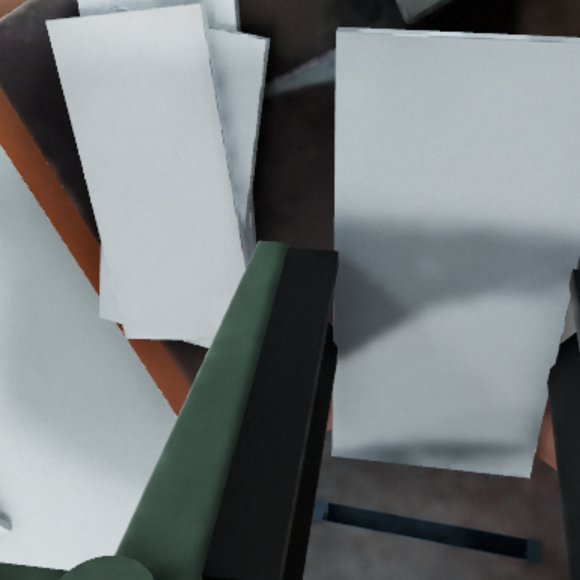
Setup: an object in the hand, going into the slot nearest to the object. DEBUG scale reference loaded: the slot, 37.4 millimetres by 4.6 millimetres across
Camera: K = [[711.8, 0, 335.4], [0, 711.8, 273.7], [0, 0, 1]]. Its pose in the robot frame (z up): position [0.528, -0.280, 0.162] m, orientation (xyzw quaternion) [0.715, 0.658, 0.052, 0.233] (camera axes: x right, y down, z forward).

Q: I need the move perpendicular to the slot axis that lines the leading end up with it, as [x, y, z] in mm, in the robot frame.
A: [0.0, 0.1, 2.3]
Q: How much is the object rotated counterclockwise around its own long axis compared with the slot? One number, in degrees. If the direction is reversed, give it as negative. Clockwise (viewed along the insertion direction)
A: +6
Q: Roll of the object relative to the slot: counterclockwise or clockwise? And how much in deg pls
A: counterclockwise, 6°
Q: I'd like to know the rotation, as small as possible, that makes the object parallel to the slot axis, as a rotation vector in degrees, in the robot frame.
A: [-1, -8, 1]
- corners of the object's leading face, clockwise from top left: (334, 447), (527, 468), (528, 478), (332, 456)
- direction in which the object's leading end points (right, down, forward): [-0.01, 0.84, 0.54]
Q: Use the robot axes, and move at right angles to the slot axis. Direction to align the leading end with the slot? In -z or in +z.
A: +z
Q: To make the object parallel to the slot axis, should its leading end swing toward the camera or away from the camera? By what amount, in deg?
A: toward, 8°
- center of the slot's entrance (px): (423, 529)
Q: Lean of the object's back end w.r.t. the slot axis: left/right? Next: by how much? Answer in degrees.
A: right, 1°
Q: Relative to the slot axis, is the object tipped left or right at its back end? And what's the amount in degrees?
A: right, 1°
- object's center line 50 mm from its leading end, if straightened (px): (455, 196)
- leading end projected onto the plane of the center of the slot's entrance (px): (423, 520)
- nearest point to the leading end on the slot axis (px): (428, 471)
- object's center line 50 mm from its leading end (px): (457, 215)
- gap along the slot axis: 13.7 mm
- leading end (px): (429, 462)
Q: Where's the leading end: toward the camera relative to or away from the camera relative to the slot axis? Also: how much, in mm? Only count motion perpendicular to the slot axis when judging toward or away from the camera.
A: away, 2.3 mm
